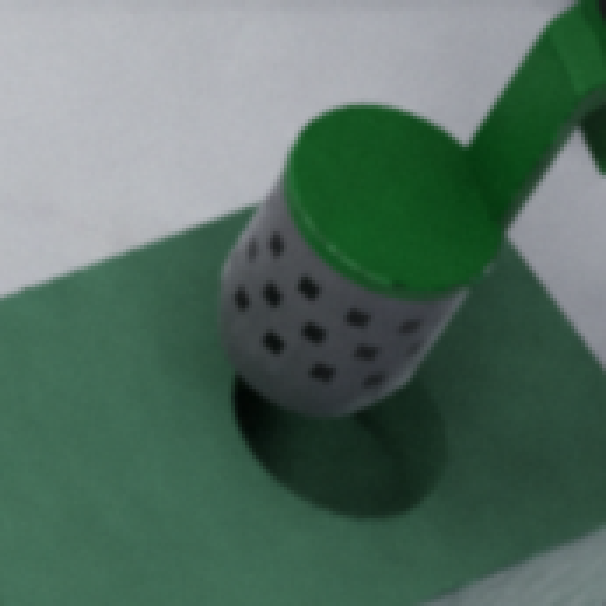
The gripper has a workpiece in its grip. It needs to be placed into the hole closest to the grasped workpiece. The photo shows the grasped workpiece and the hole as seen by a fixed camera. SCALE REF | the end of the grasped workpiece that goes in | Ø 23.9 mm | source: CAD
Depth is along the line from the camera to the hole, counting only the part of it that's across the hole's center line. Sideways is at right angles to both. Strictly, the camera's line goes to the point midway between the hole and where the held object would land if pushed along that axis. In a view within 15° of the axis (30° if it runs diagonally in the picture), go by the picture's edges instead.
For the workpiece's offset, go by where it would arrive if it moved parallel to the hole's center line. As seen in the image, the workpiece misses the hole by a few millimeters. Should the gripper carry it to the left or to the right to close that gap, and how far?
To the right, 8.4 mm
